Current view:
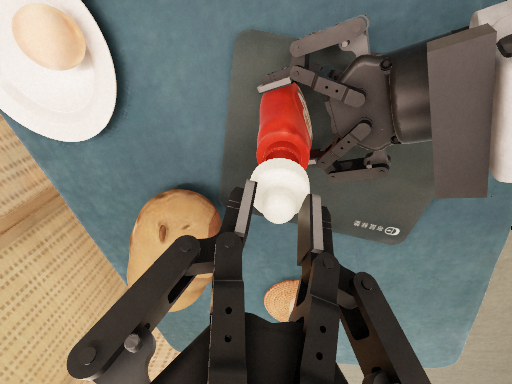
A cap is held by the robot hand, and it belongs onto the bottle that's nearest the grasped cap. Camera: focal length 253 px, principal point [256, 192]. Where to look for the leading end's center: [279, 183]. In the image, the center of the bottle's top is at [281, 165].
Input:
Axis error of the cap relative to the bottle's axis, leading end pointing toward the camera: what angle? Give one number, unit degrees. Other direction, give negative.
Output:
2
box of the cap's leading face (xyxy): [250, 157, 309, 206]
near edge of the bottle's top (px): [283, 146]
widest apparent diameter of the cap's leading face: 59 px
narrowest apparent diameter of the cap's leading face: 49 px
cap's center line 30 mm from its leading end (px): [278, 212]
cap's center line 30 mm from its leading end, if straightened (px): [275, 211]
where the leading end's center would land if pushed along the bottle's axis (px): [281, 165]
